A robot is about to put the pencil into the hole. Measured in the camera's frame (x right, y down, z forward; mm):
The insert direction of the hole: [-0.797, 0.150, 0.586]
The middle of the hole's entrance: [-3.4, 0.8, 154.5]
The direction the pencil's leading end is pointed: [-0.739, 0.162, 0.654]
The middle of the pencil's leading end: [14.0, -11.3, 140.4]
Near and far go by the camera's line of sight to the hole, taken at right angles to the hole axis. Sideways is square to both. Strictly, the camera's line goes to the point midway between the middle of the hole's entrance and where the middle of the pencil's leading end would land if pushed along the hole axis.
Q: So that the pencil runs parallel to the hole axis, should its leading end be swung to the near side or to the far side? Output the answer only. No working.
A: near side
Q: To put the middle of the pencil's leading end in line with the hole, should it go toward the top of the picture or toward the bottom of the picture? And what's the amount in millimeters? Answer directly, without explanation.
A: down, 8.7 mm
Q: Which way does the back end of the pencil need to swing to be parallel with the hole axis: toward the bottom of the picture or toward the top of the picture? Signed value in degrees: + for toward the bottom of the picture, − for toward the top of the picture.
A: 1
